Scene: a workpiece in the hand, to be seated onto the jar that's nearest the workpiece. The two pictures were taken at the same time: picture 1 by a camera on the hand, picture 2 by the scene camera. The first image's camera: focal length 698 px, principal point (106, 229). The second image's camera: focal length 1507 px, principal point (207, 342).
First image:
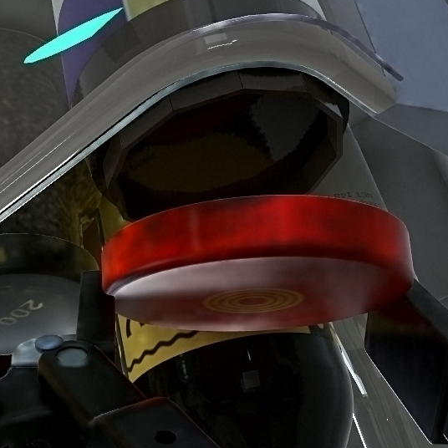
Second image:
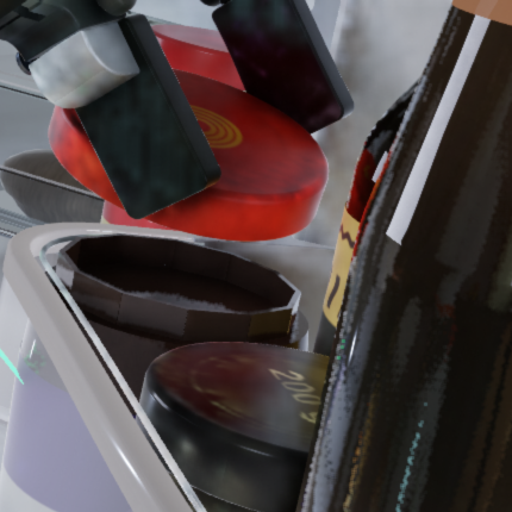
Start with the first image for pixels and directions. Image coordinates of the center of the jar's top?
(226, 173)
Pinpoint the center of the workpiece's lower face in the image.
(248, 252)
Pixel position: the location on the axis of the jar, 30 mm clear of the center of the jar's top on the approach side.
(261, 284)
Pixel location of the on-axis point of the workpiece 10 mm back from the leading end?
(252, 296)
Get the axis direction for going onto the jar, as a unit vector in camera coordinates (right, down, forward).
[-0.16, -0.84, 0.51]
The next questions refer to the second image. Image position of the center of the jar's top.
(182, 270)
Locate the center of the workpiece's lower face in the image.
(183, 167)
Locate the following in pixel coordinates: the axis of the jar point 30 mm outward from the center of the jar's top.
(208, 146)
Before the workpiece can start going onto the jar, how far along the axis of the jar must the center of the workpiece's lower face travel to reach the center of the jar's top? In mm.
23.9 mm
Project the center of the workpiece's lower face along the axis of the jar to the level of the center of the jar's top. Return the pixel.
(163, 266)
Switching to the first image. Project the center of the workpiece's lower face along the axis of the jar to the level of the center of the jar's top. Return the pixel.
(221, 164)
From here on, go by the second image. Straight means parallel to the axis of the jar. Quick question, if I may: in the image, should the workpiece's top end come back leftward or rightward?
It should come back 6° leftward.
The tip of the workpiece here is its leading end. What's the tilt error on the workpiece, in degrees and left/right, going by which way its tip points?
6° left
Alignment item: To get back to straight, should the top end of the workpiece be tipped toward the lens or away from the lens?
The top end should be tipped 13° away from the lens.
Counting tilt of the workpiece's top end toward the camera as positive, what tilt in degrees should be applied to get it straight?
-13°
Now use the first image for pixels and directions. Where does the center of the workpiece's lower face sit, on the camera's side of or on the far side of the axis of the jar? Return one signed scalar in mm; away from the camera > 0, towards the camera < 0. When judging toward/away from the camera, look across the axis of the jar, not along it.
-4.5
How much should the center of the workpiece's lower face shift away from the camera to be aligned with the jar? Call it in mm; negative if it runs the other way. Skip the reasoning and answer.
4.5
